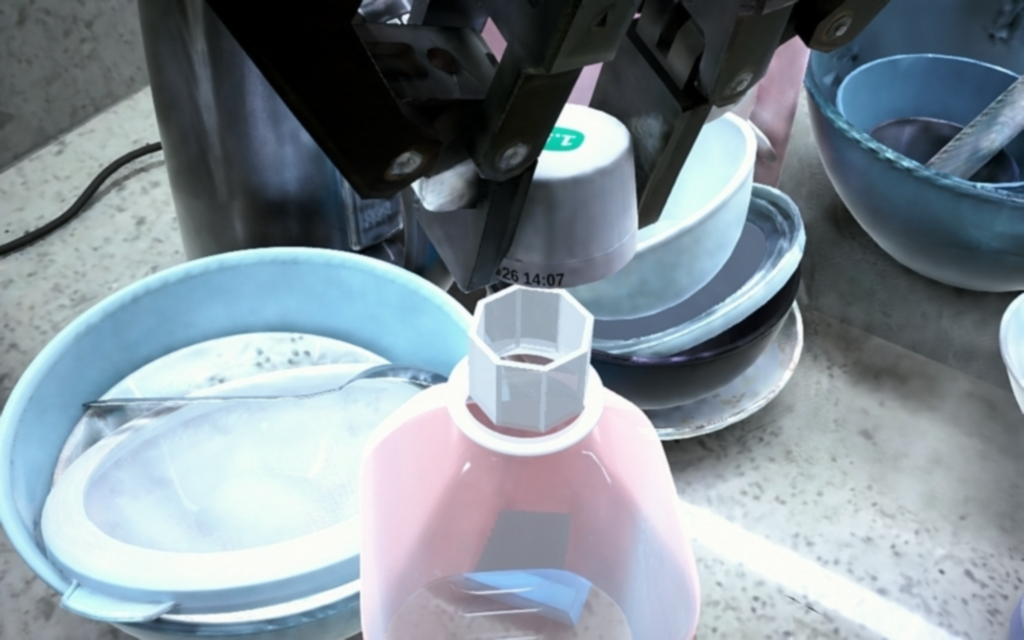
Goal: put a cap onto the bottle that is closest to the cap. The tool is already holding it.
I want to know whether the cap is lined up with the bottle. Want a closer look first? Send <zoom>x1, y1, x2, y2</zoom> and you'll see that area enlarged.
<zoom>400, 180, 760, 540</zoom>
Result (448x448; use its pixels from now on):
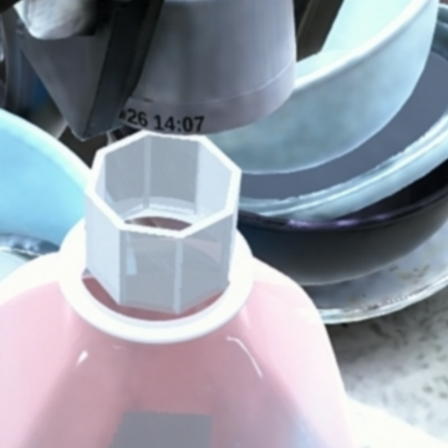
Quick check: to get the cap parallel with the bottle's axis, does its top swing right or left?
Right
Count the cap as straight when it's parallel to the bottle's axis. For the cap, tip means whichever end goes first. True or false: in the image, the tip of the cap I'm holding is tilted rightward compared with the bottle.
True
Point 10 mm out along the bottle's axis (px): (165, 134)
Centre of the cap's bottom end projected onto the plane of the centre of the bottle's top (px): (186, 172)
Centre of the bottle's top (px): (163, 180)
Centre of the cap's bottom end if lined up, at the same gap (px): (167, 86)
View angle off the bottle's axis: 46 degrees
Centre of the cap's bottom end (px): (191, 77)
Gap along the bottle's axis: 20 mm
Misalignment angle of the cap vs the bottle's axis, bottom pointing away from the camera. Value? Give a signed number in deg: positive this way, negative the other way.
-7
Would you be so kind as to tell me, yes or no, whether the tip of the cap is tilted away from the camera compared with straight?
No
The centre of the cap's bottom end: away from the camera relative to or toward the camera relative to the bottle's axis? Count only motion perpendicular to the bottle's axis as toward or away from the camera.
Away
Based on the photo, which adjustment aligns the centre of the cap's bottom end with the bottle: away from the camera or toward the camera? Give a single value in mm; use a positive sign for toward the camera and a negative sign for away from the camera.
+2
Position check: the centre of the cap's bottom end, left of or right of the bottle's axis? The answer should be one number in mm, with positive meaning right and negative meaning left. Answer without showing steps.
+4
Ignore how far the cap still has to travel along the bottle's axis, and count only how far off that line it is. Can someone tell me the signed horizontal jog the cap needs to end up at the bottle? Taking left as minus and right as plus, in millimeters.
-4 mm
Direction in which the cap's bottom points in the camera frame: [0.06, 0.80, 0.60]
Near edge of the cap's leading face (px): (188, 138)
